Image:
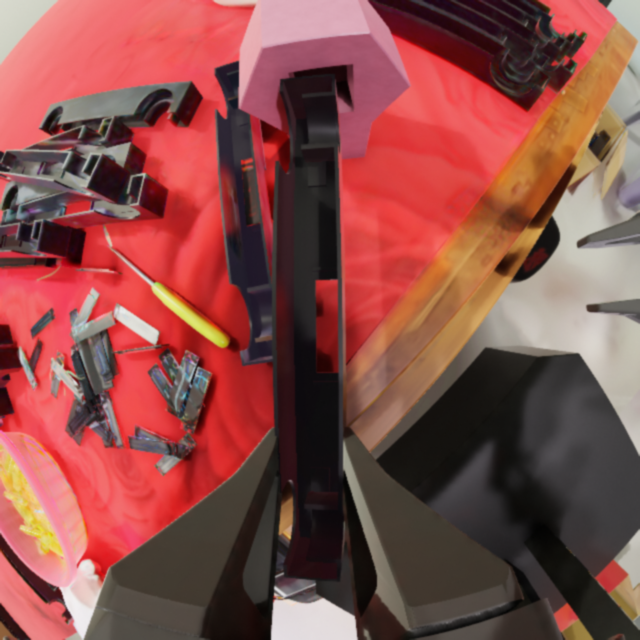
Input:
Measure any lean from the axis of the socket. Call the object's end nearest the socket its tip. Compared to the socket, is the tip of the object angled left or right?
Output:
Right.
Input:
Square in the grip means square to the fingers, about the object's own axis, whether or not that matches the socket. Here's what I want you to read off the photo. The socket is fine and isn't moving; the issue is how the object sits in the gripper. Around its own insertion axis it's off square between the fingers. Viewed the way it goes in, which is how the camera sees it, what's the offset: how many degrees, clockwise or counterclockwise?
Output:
8 degrees counterclockwise
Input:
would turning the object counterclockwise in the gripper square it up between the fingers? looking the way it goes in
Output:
no
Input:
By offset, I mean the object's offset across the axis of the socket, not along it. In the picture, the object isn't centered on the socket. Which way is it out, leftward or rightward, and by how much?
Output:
Leftward, 5.4 mm
